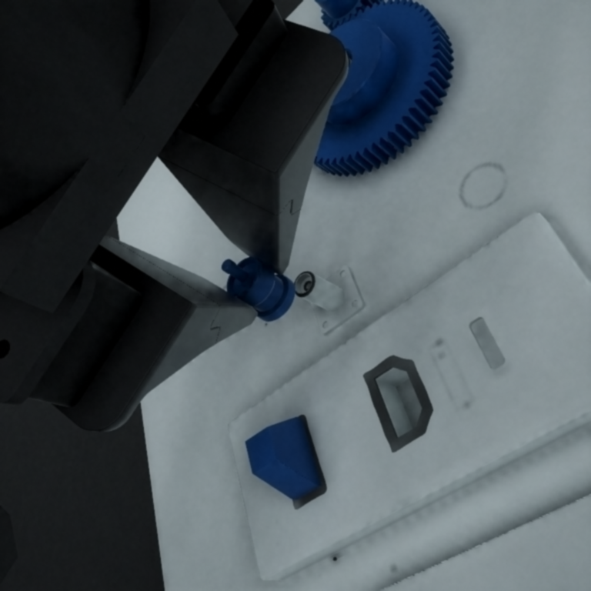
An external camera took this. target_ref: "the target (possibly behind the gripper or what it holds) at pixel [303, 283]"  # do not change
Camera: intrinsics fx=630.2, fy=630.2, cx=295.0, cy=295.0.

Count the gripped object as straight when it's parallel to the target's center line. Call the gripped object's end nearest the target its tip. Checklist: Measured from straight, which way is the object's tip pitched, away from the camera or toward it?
The tip is pitched 4.0° toward the camera.
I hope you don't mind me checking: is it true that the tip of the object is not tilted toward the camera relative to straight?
No
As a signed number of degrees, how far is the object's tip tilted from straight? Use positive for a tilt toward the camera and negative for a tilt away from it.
+4.0°
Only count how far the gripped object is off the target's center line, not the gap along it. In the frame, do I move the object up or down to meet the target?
up
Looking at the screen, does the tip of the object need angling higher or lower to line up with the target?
Higher
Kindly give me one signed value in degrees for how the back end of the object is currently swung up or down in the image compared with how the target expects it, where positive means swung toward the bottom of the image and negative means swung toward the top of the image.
-8.3°
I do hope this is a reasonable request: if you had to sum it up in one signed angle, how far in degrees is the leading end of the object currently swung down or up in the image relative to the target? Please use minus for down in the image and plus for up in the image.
-8.3°
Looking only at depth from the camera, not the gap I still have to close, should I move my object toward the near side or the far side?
Toward the near side.
